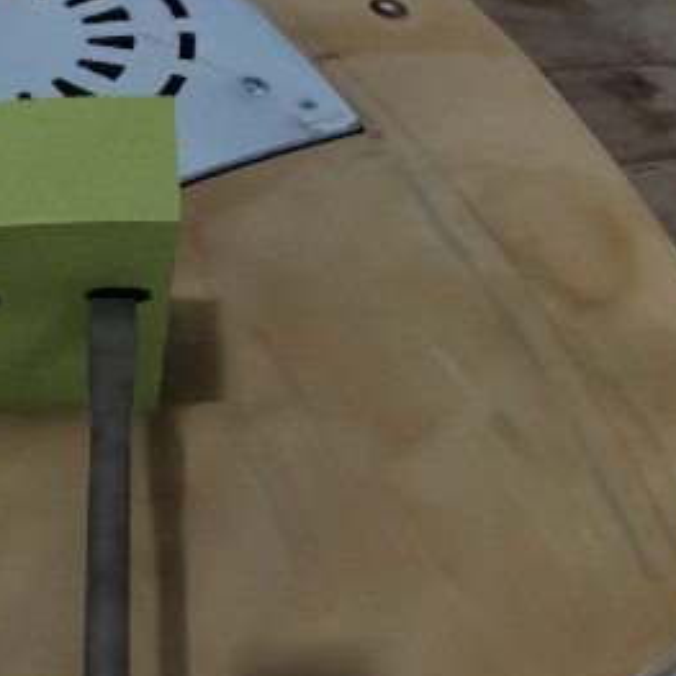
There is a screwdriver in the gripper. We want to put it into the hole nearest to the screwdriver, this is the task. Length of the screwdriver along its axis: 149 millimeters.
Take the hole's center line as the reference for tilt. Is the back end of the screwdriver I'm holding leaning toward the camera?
Yes.

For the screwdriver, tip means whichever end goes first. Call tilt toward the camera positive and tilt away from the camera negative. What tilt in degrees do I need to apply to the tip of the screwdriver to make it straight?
+13°

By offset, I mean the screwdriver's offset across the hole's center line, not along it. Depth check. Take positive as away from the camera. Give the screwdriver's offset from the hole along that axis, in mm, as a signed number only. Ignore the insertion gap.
-2.3

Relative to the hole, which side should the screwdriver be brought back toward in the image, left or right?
Right

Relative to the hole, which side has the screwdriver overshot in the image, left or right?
Left
